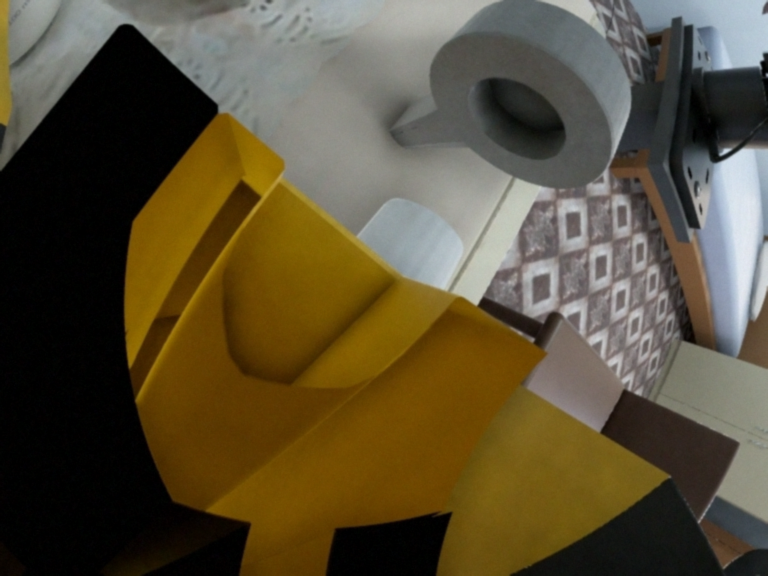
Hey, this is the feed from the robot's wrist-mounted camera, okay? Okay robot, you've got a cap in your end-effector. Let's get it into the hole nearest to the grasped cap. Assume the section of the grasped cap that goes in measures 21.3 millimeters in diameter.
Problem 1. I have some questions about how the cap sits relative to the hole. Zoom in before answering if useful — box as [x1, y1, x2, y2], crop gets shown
[290, 10, 610, 330]
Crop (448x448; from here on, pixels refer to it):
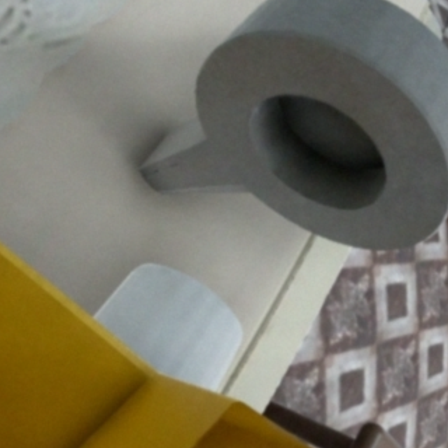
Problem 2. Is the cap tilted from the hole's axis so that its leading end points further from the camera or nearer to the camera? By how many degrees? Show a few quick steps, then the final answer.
Leading end at [189, 303]
10 mm back along its center line: [154, 354]
If it were straight, that would be at [153, 354]
The difference has a component of 0.9 px nearer to the camera
At about 1.02 px/mm, that's 0.9 / 1.02 = 0.9 mm
Its back end leans asin(0.9 / 10) = 5° that way, so its leading end points further from the camera
Answer: further, 5°
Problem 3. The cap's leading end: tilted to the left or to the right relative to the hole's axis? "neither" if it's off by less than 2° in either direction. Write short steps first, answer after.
Leading end at [189, 303]
10 mm back along its center line: [154, 354]
If it were straight, that would be at [153, 354]
The difference has a component of 0.7 px to the right
At about 6.58 px/mm, that's 0.7 / 6.58 = 0.1 mm
Its back end leans asin(0.1 / 10) = 1° that way, so its leading end points to the left
Answer: neither
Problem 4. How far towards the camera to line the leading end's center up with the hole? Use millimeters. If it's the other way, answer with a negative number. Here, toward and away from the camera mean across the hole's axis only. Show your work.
Leading end at [189, 303], hole at [315, 155]
Gap along the axis ≈ 25.4 mm
Pushed straight in, it lands at [267, 189]
Its miss has a component of 54.7 px further from the camera
Scale that way ≈ 3.51 px/mm
Offset = 54.7 / 3.51 = 15.6 mm
Answer: 15.6
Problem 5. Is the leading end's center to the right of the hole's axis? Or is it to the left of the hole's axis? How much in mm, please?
left, 3.2 mm
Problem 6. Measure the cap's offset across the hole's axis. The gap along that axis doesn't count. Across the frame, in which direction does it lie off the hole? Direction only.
left
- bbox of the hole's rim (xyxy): [249, 94, 386, 209]
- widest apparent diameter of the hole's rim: 153 px
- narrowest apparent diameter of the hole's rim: 91 px
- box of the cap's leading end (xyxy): [135, 259, 245, 342]
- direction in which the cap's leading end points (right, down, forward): [0.55, -0.82, 0.16]
